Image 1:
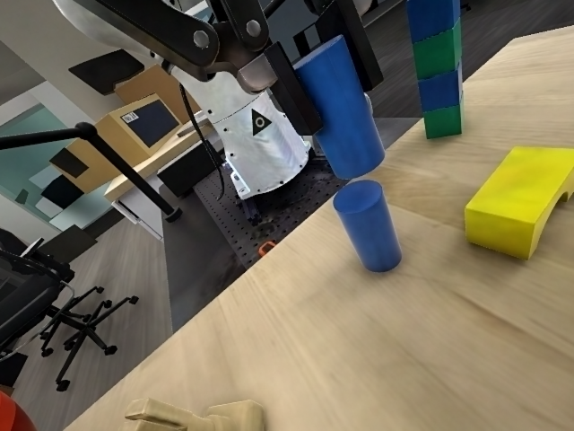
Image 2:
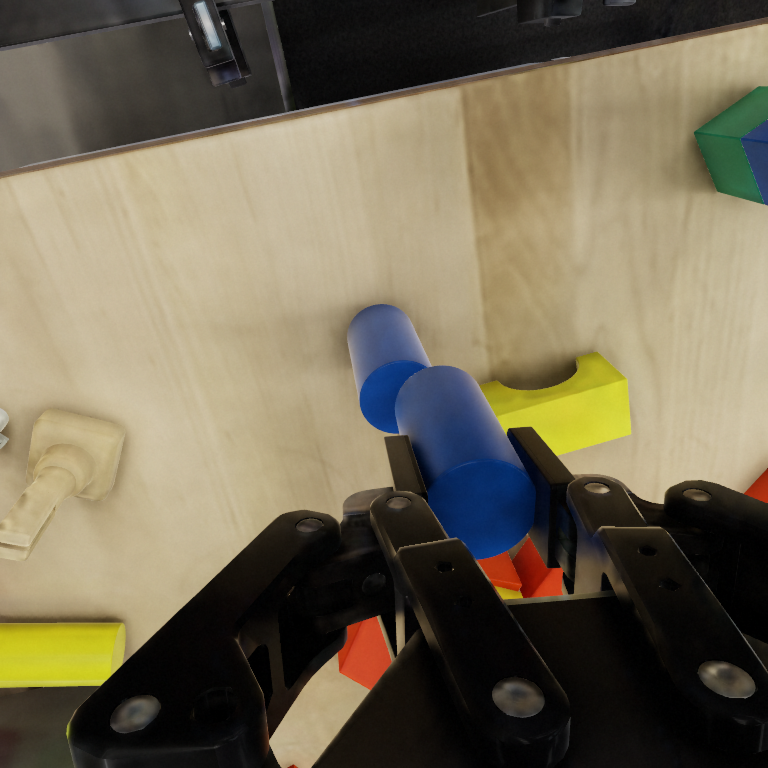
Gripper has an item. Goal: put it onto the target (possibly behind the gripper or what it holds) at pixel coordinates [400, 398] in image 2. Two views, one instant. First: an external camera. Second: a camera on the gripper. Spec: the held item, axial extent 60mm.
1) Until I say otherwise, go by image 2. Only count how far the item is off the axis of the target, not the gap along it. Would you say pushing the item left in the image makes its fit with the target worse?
No

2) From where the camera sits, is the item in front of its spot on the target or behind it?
in front

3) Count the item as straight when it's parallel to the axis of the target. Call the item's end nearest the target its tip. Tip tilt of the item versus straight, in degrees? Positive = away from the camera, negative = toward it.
+4°

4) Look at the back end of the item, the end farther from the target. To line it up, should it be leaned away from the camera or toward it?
Away
